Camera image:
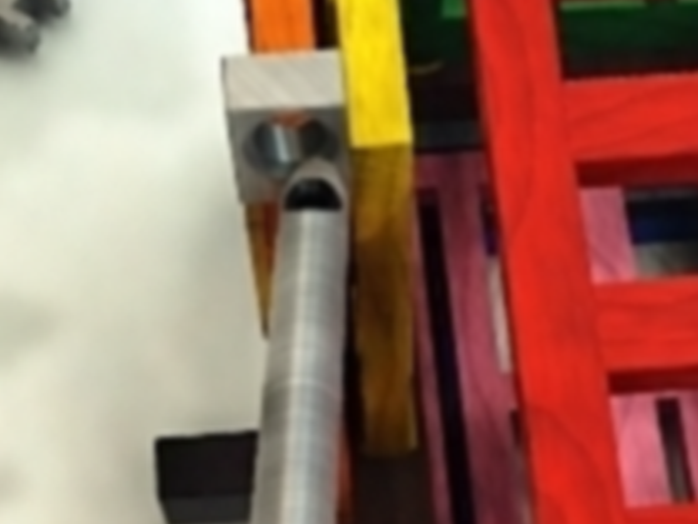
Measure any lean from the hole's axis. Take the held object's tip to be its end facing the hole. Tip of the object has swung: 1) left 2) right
2
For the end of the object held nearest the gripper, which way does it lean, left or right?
left
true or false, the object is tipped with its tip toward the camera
false
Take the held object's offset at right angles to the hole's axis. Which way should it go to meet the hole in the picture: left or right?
Left
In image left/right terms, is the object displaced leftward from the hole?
No
